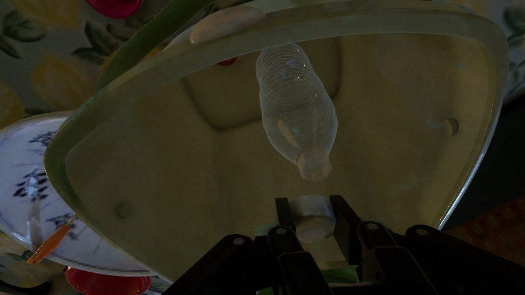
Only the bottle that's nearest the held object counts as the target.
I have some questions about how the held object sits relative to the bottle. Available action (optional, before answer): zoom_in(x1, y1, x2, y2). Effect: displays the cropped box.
zoom_in(250, 160, 360, 270)
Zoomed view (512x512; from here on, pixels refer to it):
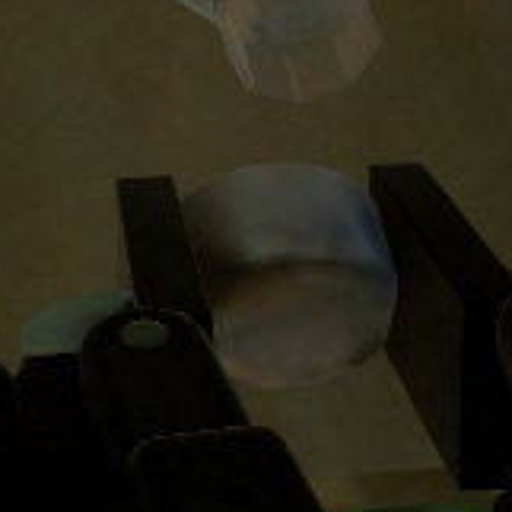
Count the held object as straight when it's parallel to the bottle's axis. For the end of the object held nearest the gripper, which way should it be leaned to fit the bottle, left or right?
right
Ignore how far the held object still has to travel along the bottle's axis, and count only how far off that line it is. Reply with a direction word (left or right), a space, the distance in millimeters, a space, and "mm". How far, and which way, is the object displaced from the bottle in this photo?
left 12 mm
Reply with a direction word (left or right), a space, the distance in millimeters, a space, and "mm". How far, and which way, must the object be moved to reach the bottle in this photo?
right 12 mm
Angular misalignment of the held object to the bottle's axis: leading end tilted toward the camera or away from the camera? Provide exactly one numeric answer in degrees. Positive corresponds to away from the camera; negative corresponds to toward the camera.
-1.2
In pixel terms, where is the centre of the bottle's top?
[304, 47]
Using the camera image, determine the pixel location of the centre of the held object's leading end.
[269, 231]
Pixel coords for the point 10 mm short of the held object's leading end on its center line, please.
[282, 297]
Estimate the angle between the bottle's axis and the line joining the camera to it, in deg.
44.2 degrees
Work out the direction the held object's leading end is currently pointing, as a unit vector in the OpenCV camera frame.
[-0.04, -0.63, 0.78]
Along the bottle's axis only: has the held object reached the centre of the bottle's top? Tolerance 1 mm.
No
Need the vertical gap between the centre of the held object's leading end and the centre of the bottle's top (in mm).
34 mm
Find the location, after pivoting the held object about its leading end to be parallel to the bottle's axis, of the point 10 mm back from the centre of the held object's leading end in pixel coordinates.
[285, 296]
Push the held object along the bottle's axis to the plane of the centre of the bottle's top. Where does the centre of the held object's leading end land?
[224, 52]
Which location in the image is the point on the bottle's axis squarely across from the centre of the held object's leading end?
[362, 225]
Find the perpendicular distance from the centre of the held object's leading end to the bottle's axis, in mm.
12 mm
